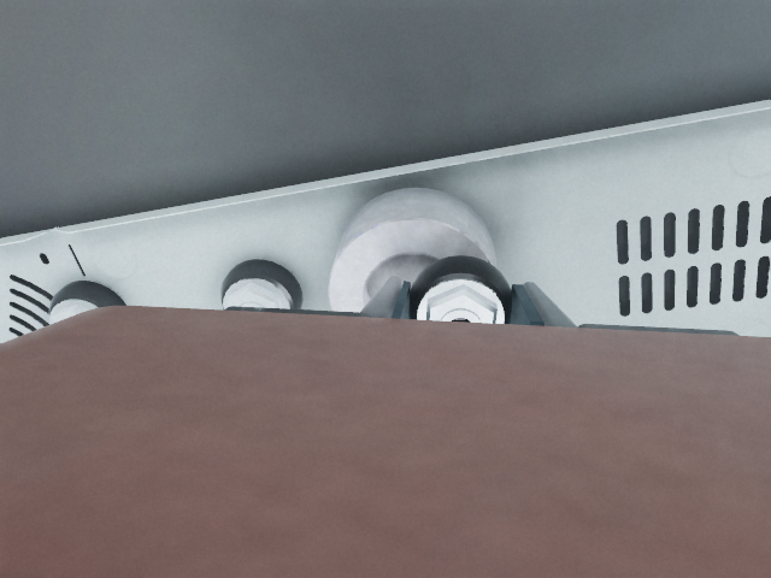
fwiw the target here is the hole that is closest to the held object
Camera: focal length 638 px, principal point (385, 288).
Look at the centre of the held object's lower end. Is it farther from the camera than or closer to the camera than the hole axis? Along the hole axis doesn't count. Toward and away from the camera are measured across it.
closer
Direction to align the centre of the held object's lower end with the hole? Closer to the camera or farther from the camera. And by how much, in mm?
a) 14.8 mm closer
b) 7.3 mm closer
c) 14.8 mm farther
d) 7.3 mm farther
d
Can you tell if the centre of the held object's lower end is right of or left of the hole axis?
right
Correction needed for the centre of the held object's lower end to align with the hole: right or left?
left
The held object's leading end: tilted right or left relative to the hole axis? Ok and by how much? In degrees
1° right
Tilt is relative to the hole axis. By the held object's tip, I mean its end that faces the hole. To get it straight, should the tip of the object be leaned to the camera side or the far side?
Lean it 3° to the camera side.
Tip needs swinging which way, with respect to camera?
Toward the camera.
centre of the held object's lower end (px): (460, 302)
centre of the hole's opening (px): (413, 297)
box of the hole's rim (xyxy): [363, 252, 463, 339]
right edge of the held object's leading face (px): (512, 304)
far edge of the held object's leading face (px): (458, 346)
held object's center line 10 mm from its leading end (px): (460, 319)
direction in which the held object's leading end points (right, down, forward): [0.10, -0.45, 0.89]
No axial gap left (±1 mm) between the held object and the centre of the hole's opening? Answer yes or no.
no
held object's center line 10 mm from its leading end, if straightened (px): (461, 321)
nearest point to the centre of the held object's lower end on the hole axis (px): (411, 322)
